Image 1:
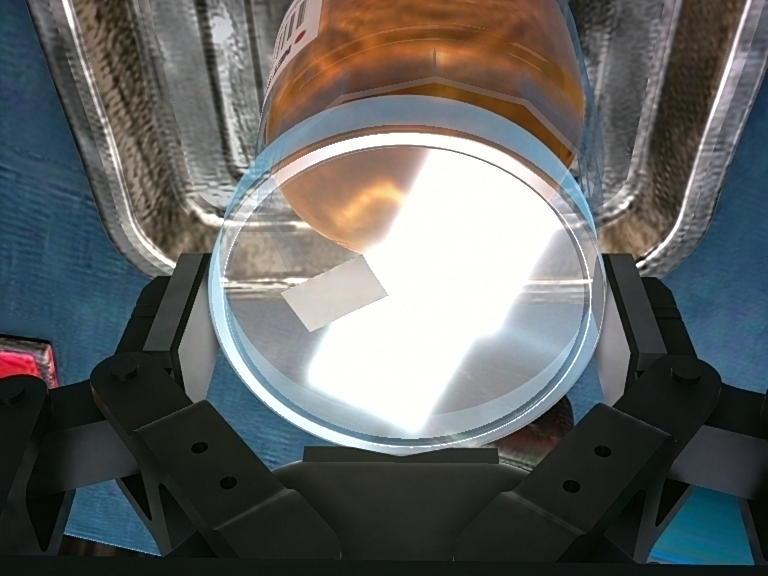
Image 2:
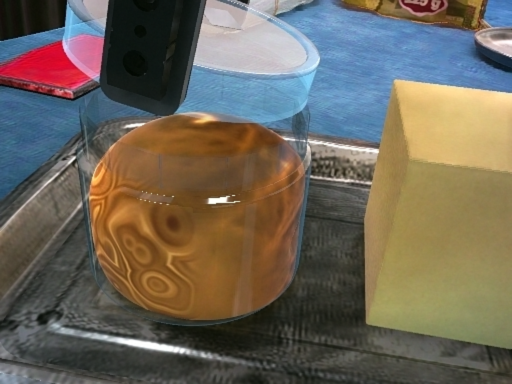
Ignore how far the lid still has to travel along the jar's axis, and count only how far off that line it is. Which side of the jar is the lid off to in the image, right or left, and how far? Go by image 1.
Left, 4.6 mm

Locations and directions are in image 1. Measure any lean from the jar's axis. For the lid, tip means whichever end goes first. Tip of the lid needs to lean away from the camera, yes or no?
No

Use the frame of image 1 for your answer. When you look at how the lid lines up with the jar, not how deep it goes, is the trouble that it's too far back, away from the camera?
Yes

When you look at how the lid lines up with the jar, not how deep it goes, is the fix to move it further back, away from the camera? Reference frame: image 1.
No
